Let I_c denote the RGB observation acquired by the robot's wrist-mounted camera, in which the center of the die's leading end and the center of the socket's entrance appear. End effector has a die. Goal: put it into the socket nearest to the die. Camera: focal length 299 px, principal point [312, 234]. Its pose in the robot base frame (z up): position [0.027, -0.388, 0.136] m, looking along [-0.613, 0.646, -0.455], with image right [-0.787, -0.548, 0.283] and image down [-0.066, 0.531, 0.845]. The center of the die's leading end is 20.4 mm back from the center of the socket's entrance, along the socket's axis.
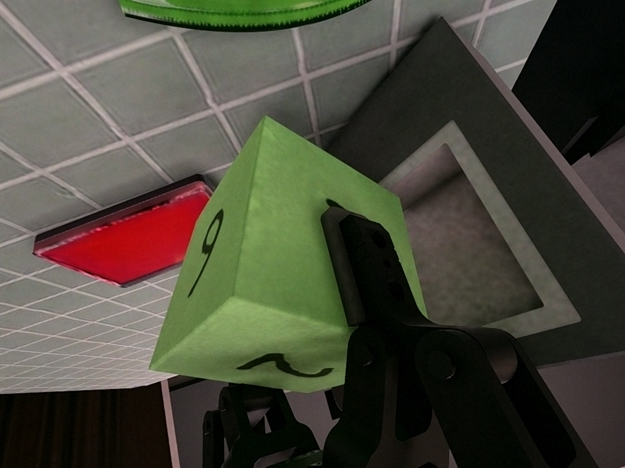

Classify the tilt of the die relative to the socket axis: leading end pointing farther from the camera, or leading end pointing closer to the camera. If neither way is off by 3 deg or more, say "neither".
closer
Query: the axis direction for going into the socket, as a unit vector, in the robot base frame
[-1.00, 0.00, 0.00]
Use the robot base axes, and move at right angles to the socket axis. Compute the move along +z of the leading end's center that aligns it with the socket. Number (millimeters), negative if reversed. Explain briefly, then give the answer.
Move down in the image ≈ -18.0 mm, along [0.00, 0.41, 0.91]
Move farther from the camera ≈ -18.9 mm, along [0.00, 0.91, -0.41]
z: -18.0 × 0.91 + -18.9 × -0.41 = -8.6 mm
Answer: -8.6
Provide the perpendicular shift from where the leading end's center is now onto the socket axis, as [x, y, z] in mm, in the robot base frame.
[0.0, -24.7, -8.5]
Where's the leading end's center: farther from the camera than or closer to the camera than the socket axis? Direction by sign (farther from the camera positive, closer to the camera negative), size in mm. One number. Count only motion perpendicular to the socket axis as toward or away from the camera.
18.9
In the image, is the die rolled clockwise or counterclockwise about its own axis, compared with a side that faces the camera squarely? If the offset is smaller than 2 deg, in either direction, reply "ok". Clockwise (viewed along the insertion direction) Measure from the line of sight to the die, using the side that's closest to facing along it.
counterclockwise
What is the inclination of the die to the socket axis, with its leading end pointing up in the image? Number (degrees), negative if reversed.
-19
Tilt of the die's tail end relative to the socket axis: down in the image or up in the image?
up
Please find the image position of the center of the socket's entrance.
[413, 255]
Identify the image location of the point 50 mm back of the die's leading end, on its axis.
[259, 261]
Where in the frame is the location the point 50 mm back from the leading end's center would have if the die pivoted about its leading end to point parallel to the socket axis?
[258, 304]
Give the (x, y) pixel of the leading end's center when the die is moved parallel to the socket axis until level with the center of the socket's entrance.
[383, 293]
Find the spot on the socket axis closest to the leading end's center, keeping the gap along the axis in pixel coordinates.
[385, 254]
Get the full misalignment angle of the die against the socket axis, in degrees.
19 deg
